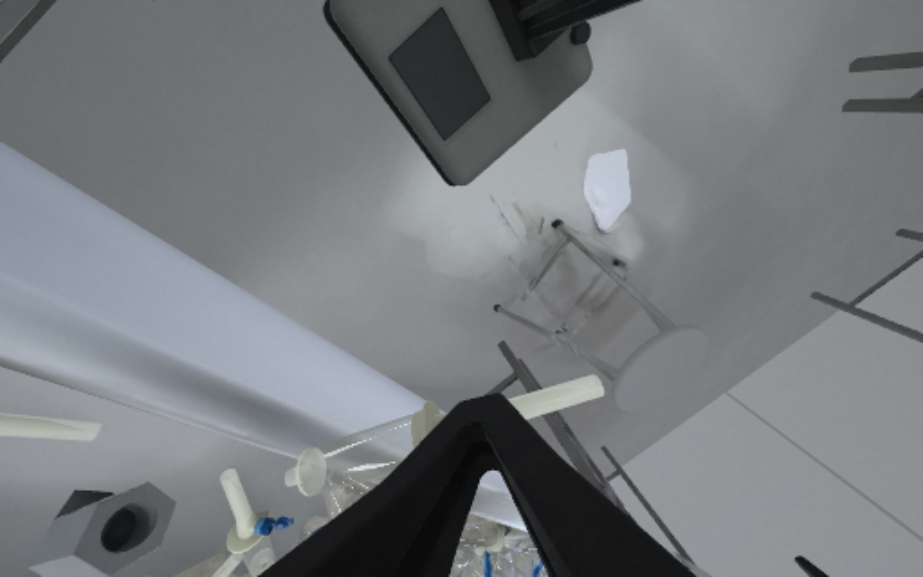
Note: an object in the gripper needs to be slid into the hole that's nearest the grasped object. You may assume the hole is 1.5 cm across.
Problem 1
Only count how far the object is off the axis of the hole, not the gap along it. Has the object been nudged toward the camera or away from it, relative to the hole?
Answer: Away from it
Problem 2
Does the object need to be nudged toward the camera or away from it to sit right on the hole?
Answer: Toward it
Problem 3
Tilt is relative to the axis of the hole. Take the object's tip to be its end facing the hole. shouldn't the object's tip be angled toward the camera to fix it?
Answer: no
